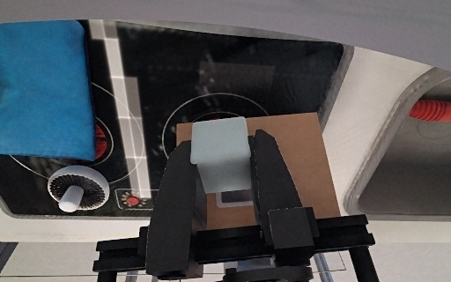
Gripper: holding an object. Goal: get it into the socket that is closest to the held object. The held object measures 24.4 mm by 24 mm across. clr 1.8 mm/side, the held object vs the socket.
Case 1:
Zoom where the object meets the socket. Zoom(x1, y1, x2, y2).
zoom(180, 120, 320, 260)
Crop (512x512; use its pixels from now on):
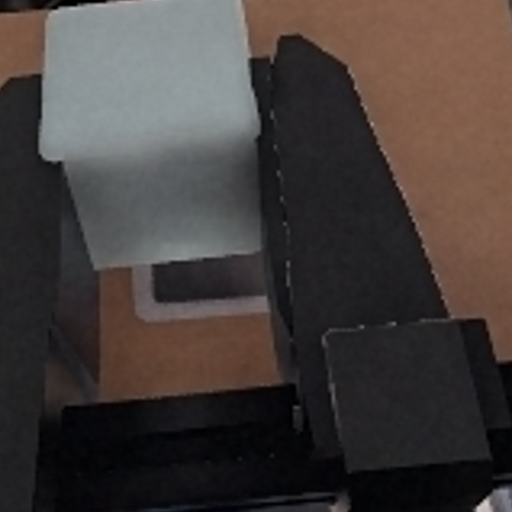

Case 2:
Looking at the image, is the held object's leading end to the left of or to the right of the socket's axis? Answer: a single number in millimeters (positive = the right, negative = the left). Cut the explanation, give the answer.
-9.1

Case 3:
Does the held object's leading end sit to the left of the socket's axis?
Yes
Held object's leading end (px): (168, 189)

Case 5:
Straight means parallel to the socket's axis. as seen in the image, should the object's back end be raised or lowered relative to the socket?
it should be lowered.

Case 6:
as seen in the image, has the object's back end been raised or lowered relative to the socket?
it's been raised.

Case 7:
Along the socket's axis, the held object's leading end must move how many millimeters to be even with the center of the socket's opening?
Can't tell exactly from nearly end-on: roughly 23 to 40 mm. A look from the side would help.

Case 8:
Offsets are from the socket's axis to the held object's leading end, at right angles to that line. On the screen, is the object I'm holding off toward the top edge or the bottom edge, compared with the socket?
bottom

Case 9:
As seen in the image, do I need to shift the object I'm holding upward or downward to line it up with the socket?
upward

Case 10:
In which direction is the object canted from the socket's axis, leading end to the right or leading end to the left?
Right

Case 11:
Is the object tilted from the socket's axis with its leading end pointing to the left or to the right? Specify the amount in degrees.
Right, 5°
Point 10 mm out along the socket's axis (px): (233, 193)
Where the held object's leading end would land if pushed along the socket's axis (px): (175, 237)
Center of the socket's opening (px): (232, 210)
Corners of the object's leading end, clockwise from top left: (80, 131), (249, 112), (270, 256), (77, 276)
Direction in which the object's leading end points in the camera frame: [0.12, 0.69, 0.72]
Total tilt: 22°
